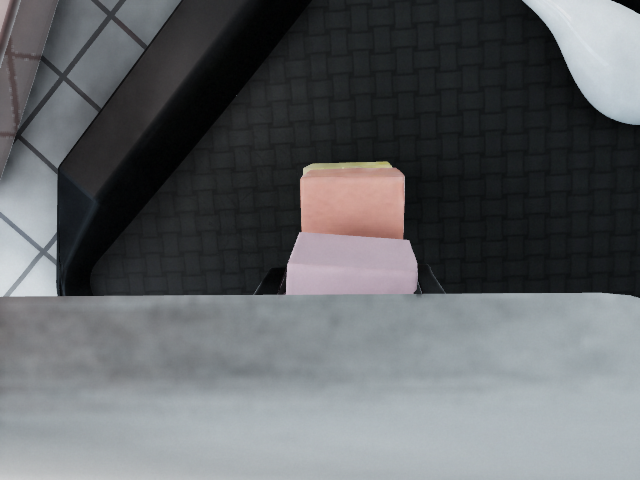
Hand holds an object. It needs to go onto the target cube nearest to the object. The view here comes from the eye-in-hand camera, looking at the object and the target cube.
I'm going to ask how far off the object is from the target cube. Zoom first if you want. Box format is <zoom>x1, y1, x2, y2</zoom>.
<zoom>230, 100, 540, 410</zoom>
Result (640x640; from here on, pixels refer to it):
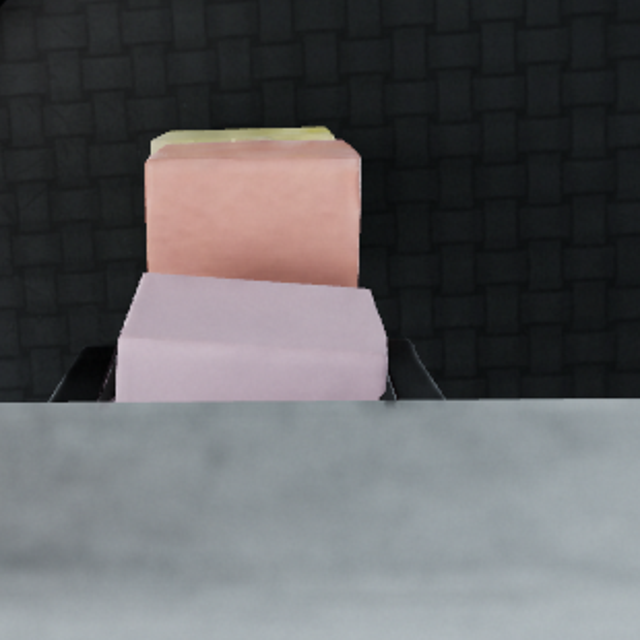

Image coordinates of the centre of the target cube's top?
(253, 264)

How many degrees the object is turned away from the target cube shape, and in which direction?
6° clockwise

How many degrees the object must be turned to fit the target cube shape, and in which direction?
6° counterclockwise

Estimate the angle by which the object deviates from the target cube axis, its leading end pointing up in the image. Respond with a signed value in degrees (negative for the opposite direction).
4

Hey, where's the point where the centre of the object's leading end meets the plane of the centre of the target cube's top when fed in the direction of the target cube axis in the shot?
(250, 363)

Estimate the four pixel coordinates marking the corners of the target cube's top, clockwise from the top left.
(142, 159), (360, 153), (361, 367), (150, 370)

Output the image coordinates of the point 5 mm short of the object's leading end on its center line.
(247, 398)

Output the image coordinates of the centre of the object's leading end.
(247, 387)

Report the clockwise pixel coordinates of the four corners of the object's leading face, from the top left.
(141, 270), (371, 287), (349, 499), (130, 481)

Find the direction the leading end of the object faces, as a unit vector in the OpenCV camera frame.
[0.06, -0.25, 0.97]

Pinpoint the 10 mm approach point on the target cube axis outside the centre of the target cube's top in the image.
(251, 275)

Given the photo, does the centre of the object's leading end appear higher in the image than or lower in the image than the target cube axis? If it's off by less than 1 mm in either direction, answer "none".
Lower

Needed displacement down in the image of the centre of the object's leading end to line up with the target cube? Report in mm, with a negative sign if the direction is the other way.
-16.4

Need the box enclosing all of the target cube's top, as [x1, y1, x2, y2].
[142, 153, 361, 370]

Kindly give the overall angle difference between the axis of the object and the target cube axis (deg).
4°
